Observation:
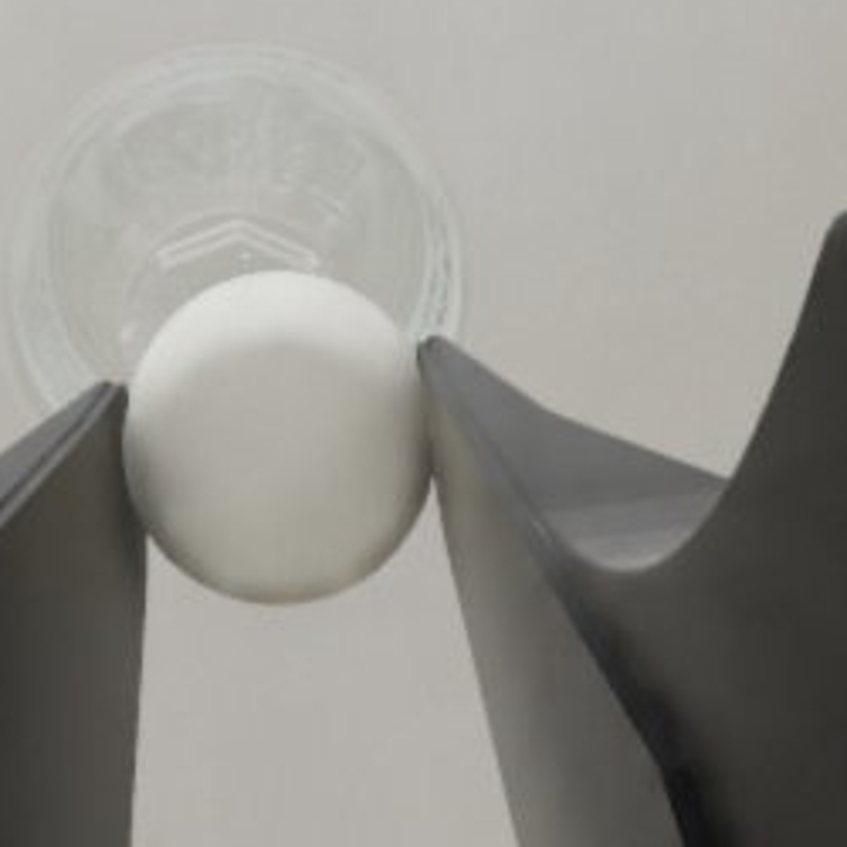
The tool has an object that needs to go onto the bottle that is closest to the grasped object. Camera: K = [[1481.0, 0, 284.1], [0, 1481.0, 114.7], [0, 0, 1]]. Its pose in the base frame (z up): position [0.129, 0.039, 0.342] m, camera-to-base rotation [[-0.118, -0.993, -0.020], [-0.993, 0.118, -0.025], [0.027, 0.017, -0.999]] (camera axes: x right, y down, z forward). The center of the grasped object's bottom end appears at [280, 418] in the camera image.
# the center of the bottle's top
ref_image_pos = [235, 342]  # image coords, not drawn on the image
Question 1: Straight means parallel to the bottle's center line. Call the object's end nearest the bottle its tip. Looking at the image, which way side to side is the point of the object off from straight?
Right
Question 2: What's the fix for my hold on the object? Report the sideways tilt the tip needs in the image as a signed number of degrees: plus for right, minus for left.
-2°
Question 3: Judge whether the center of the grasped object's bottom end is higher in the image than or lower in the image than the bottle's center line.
lower
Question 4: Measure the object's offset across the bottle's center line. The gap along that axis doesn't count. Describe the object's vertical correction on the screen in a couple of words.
Move it up
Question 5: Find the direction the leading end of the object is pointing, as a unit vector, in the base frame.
[0.08, -0.05, -1.00]
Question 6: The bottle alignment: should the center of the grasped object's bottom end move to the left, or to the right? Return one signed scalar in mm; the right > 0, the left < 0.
-4.2
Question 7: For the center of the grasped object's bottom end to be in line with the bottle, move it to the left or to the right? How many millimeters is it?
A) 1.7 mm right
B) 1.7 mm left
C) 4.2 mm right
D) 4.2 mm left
D
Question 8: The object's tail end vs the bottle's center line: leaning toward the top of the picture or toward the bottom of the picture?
down
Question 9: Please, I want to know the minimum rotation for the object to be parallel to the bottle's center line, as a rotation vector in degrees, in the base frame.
[3, 5, 0]
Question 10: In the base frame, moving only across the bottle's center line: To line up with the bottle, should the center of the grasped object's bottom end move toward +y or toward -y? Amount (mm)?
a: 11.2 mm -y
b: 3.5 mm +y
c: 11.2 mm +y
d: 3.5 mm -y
b
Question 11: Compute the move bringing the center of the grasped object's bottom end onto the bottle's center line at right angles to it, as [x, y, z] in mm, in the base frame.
[6.3, 3.5, 0.0]
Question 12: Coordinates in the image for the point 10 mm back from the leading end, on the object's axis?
[278, 453]
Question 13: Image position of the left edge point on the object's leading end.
[130, 417]
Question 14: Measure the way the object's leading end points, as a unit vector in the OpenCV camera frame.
[0.02, -0.10, 0.99]
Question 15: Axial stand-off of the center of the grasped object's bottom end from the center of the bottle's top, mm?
Hard to tell from nearly end-on: probably 0 to 12 mm. A look from the side would help.
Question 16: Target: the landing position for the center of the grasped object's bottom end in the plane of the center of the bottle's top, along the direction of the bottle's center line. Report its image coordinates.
[278, 400]
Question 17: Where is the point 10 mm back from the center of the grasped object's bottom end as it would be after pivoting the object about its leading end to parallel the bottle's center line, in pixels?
[282, 443]
